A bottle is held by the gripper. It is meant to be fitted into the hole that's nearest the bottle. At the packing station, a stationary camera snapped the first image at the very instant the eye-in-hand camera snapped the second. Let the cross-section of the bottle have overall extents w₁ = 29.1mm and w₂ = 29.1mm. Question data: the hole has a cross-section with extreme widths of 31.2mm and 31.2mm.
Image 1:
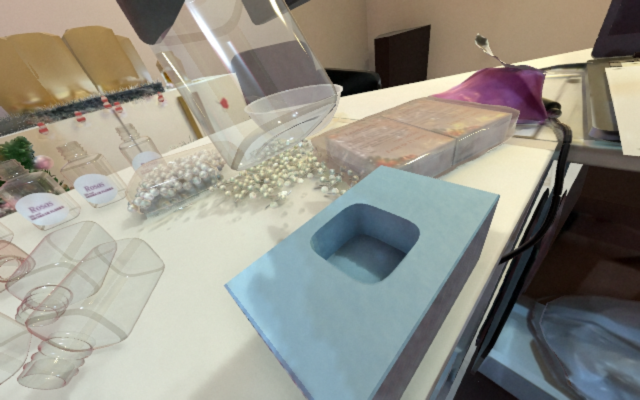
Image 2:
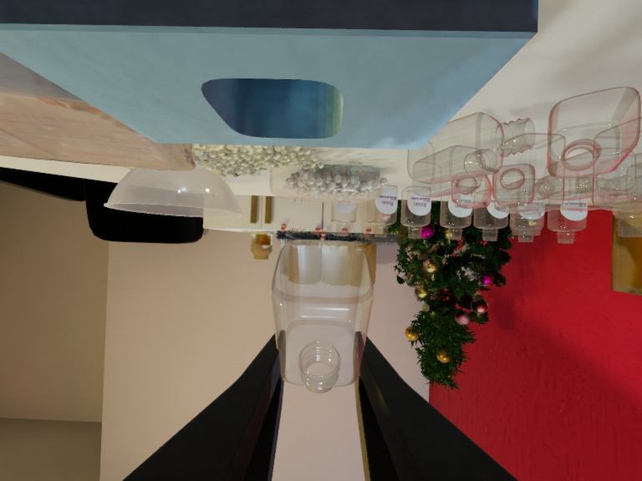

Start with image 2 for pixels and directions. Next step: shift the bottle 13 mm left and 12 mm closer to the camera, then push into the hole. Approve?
Not yet. Tilt the bottle's tail end 2 degrees left and 34 degrees closer to the camera, pivoting on its leading end. Then make that move, and push it straight in.
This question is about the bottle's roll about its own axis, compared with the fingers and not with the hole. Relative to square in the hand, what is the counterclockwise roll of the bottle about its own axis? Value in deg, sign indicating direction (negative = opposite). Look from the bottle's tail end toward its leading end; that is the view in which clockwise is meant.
1
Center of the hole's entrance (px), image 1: (363, 235)
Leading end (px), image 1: (286, 141)
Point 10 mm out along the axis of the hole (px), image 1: (360, 213)
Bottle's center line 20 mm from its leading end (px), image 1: (243, 73)
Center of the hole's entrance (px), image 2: (279, 115)
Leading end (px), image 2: (323, 263)
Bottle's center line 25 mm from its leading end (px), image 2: (321, 320)
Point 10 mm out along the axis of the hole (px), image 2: (278, 155)
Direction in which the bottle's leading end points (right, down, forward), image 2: [0.03, -0.83, -0.56]
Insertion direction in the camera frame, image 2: [0.03, -1.00, 0.01]
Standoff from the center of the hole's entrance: 38 mm
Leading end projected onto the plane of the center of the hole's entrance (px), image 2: (327, 135)
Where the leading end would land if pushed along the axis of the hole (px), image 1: (313, 240)
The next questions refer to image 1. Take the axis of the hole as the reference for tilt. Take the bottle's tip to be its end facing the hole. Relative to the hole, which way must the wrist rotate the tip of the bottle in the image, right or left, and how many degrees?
Left, 21 degrees
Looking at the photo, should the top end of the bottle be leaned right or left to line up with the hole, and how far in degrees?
Right, 21°
